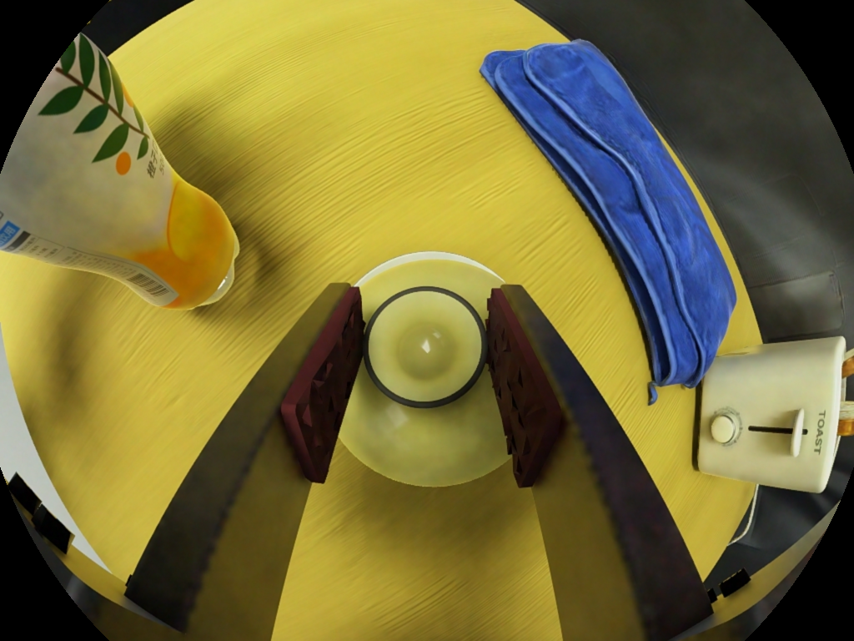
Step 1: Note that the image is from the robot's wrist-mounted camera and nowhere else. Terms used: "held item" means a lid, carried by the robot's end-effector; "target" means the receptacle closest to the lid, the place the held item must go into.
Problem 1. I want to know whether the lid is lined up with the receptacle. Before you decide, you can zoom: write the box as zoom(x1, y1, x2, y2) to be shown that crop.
zoom(130, 180, 550, 600)
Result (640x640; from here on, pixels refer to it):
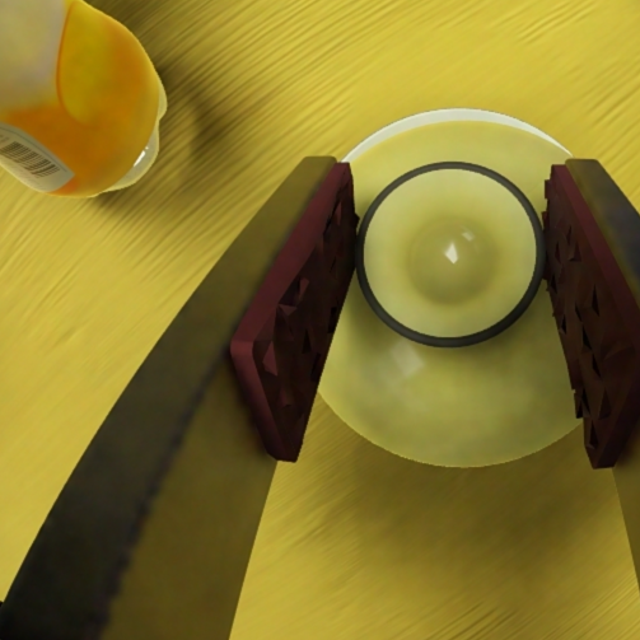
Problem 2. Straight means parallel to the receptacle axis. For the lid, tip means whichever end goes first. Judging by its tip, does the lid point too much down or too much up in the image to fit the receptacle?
down
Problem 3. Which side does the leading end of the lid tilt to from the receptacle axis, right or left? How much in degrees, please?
15.1 deg right
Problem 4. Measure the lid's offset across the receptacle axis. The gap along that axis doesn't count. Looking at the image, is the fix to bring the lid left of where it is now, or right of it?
The fix is to bring it right.
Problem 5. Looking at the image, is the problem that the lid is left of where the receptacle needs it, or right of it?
It's left of it.
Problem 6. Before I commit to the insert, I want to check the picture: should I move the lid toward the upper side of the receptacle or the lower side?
Move it toward the upper side in the picture.
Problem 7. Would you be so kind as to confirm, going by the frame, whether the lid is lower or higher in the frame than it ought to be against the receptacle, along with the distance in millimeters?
Lower, 3 mm
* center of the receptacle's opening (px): (472, 272)
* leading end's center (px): (461, 284)
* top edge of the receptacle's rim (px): (471, 112)
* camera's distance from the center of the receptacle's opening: 12.4 cm
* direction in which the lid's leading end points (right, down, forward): [0.08, 0.31, 0.95]
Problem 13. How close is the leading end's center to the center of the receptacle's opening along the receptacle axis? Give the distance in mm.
Hard to tell when looking along the axis: roughly 19 to 32 mm. A look from the side would settle it.
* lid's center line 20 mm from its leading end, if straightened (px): (486, 287)
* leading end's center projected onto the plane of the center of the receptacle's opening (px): (440, 282)
